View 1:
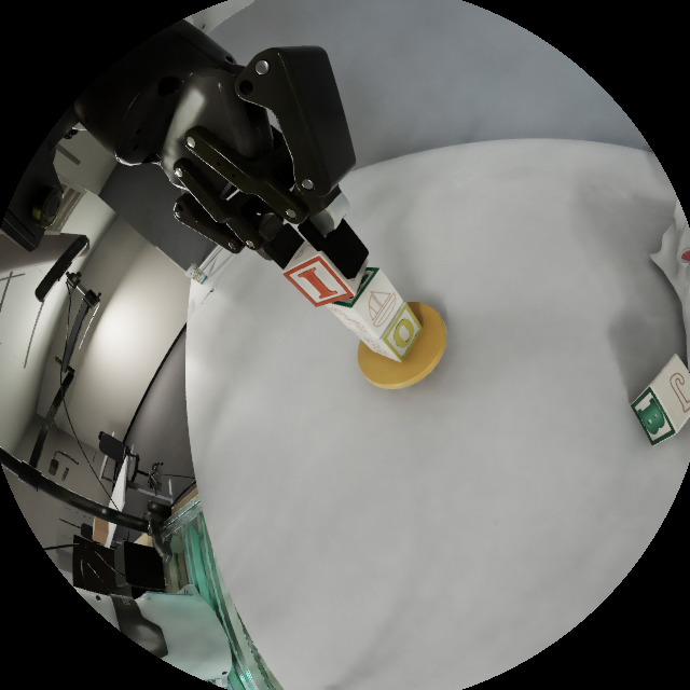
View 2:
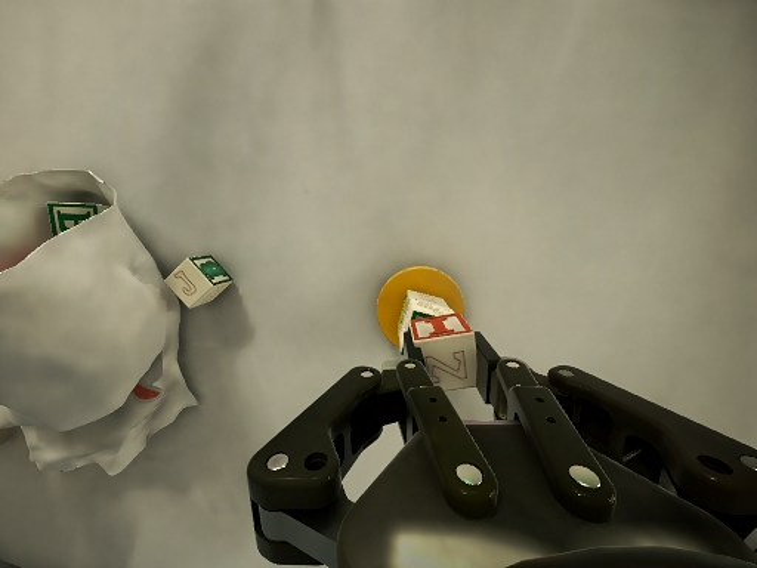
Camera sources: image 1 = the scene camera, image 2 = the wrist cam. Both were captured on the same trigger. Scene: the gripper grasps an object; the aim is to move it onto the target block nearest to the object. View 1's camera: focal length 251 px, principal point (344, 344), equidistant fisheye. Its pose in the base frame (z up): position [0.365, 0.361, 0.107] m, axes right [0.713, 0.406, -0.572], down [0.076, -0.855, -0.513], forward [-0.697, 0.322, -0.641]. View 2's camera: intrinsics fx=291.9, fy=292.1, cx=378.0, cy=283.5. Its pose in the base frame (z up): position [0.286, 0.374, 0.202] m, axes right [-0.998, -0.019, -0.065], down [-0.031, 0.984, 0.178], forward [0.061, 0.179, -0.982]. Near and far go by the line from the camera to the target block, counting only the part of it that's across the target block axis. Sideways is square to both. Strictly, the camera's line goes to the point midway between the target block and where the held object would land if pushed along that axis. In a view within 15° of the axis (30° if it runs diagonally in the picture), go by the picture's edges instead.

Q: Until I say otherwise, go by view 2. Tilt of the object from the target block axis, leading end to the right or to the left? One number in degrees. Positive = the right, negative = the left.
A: -1

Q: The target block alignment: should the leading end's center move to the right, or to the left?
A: left

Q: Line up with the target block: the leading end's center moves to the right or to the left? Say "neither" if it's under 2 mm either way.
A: left

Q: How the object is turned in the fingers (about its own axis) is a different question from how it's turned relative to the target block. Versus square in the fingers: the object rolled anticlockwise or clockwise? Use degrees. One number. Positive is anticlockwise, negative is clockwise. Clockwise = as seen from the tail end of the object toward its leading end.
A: 9

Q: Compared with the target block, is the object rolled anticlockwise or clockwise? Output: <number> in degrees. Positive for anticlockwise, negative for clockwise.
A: 24

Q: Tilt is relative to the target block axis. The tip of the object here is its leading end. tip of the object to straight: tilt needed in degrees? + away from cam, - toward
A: +3°
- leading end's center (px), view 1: (342, 284)
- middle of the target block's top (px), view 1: (349, 284)
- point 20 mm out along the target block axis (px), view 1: (328, 260)
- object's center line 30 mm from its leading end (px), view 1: (310, 246)
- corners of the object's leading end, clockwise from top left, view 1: (332, 274), (369, 260), (356, 296), (315, 308)
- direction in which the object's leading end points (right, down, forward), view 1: [0.58, 0.56, 0.60]
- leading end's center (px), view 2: (437, 339)
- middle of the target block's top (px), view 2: (430, 338)
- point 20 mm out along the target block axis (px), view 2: (434, 352)
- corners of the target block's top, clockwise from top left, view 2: (412, 309), (462, 322), (447, 367), (399, 355)
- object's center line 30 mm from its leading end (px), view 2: (447, 364)
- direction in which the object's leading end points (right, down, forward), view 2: [0.03, -0.23, 0.97]
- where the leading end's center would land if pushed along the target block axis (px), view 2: (437, 338)
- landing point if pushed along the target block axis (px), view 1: (344, 285)

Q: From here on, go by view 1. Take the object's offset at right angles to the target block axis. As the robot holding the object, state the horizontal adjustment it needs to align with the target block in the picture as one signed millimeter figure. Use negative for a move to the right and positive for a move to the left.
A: -2.7 mm

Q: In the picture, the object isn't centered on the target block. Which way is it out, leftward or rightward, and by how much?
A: Leftward, 2.7 mm
